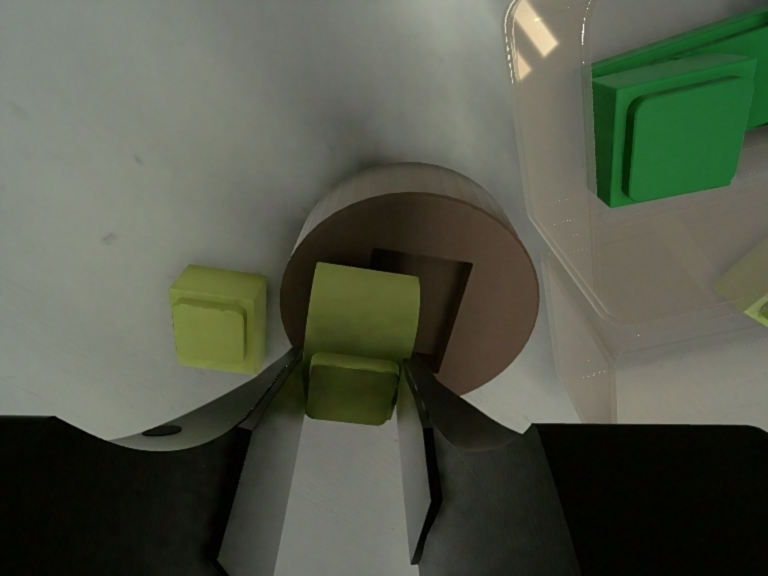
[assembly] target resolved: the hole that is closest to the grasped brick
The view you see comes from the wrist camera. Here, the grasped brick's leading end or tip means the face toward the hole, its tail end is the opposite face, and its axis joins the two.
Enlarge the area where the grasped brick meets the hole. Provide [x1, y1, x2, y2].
[140, 150, 550, 560]
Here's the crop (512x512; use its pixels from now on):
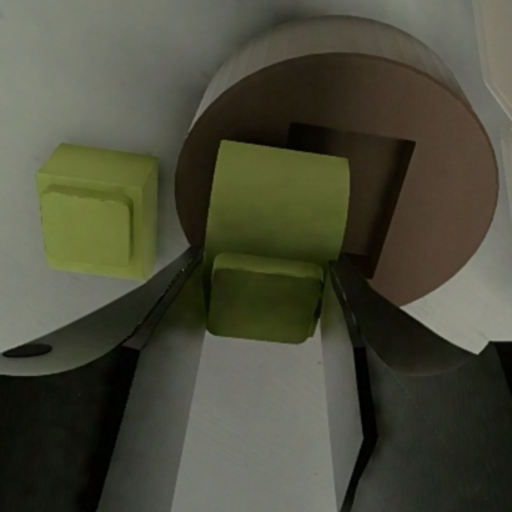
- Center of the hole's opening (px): [335, 208]
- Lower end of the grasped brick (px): [271, 220]
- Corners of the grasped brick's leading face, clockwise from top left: [221, 138], [348, 157], [312, 285], [206, 272]
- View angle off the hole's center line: 36 deg
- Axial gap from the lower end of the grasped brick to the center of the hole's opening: 4 mm
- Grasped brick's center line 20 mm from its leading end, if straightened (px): [265, 270]
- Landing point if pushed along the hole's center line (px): [272, 211]

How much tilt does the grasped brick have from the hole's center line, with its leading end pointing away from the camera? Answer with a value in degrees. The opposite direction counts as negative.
-4

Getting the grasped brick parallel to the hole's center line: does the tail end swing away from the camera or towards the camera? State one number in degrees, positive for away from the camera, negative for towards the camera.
-4

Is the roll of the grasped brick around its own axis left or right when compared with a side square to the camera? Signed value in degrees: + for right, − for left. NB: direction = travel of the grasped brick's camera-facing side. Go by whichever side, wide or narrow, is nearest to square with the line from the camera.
5

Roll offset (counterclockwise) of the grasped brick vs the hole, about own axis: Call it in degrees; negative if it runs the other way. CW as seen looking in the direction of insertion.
-1

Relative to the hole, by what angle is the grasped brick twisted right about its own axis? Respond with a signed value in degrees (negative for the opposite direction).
1

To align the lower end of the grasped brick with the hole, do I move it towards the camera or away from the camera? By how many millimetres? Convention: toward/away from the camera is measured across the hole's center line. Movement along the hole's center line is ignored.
Towards, 2 mm

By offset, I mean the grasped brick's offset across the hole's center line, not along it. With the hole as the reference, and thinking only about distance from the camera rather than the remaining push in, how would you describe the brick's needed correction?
Closer to the camera

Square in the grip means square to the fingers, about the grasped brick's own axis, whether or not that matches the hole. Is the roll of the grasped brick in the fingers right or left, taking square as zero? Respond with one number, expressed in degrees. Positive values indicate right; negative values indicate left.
9
